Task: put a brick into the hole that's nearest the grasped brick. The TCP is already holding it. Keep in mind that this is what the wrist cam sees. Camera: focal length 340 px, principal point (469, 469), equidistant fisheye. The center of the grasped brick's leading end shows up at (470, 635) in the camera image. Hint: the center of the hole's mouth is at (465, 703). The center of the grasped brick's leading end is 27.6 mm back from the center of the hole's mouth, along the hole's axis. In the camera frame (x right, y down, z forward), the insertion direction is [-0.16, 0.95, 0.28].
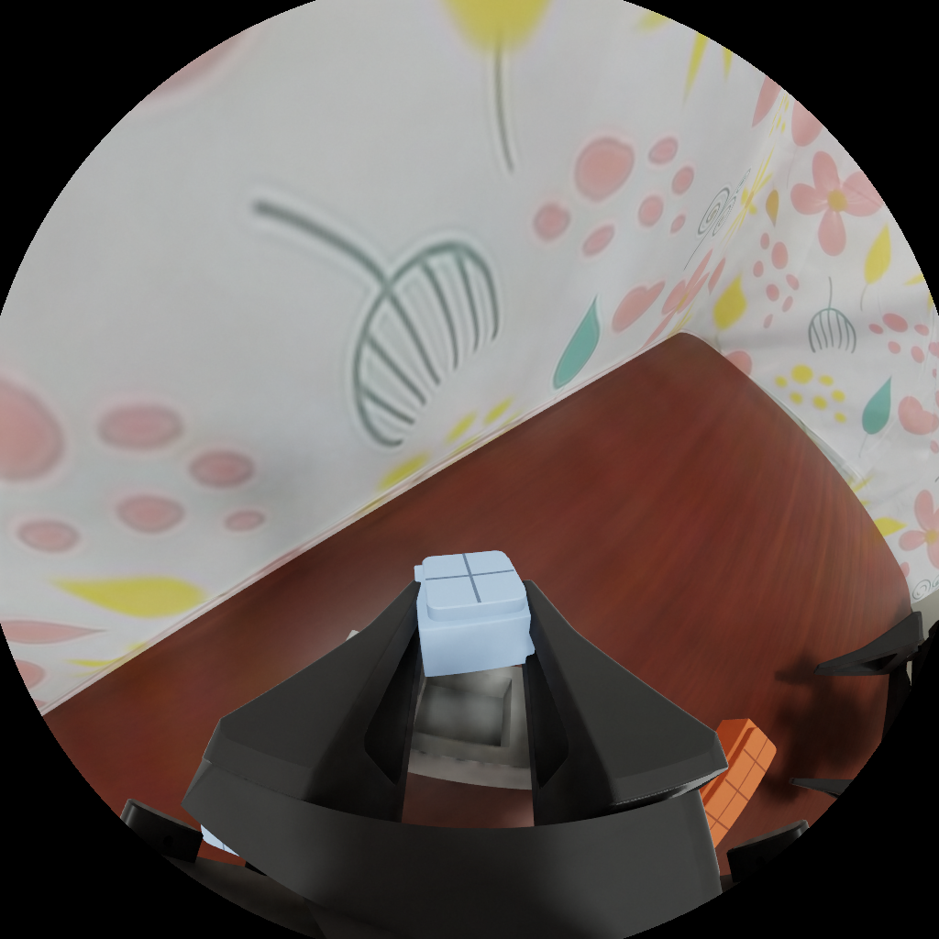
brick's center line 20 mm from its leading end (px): (470, 586)
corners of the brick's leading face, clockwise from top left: (418, 610), (505, 600), (533, 661), (425, 677)
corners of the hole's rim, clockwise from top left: (429, 662), (511, 677), (509, 747), (409, 730)
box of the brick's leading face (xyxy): [418, 600, 533, 677]
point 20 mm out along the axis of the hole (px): (475, 670)
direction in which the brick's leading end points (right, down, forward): [0.01, 0.96, 0.28]
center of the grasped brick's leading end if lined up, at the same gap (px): (479, 655)
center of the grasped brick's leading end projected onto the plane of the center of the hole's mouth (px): (458, 684)
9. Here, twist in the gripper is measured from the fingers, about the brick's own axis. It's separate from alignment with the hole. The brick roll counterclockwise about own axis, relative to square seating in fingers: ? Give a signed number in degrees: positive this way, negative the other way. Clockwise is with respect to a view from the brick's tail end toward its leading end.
11.8
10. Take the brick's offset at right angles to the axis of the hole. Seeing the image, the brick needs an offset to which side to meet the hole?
The right
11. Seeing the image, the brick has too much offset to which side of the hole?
The left
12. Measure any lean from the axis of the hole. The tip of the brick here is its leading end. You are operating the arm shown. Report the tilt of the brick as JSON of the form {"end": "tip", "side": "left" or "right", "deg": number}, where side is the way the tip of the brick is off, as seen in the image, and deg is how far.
{"end": "tip", "side": "right", "deg": 9.7}
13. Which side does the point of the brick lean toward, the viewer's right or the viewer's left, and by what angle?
The viewer's right, 9.7°
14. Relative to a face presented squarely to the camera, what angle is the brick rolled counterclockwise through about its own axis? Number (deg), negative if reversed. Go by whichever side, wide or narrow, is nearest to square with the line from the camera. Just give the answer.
10.1
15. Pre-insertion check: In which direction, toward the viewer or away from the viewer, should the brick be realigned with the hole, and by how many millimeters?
Toward the viewer, 8 mm
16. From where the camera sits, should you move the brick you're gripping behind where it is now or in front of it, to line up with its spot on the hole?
In front
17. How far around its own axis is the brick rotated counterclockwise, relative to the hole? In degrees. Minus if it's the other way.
16.6
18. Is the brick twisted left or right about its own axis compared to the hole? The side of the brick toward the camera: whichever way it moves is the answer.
right
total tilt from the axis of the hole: 9.8°
